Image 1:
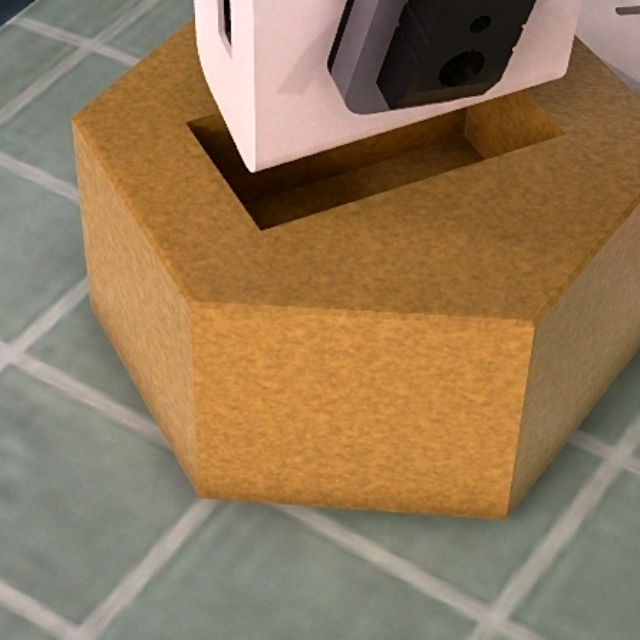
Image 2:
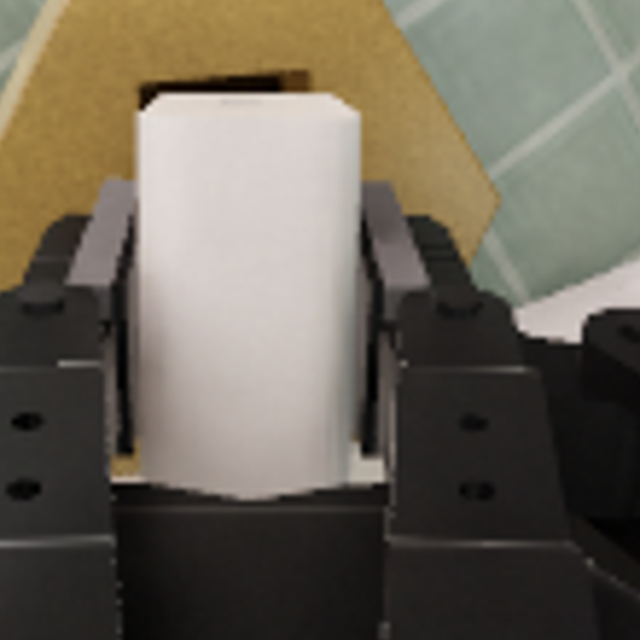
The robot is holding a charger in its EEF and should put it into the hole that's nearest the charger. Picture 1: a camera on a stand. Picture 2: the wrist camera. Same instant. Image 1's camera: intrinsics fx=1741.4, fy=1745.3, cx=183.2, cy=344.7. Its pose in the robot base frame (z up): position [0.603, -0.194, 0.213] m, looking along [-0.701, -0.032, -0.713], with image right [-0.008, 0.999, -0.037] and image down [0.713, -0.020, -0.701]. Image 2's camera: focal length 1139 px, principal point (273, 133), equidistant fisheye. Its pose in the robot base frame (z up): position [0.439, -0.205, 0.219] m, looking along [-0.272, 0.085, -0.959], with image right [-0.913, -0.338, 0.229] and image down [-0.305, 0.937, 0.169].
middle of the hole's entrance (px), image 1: (373, 128)
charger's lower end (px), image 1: (377, 77)
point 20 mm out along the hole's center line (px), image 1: (379, 21)
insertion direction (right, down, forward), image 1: [0.04, 0.70, 0.71]
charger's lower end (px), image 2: (247, 250)
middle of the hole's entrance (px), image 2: (235, 233)
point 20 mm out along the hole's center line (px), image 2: (261, 267)
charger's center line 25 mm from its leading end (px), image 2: (247, 286)
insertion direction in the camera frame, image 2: [-0.23, -0.17, 0.96]
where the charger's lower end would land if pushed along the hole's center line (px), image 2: (235, 235)
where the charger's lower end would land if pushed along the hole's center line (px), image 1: (375, 127)

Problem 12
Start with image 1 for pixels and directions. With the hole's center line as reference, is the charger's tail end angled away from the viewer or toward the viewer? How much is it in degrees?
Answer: 13 degrees toward

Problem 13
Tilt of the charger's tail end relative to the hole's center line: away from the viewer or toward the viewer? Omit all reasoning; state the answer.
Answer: toward

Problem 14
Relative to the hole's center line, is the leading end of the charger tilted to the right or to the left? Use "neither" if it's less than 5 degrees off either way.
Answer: neither

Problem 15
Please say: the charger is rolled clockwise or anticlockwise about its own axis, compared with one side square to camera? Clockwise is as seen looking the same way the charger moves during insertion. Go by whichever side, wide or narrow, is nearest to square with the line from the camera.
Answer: anticlockwise

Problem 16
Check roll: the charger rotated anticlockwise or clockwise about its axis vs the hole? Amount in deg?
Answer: 4 degrees clockwise

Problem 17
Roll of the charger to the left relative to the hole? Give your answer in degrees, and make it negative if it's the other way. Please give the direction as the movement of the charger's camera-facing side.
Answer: 4
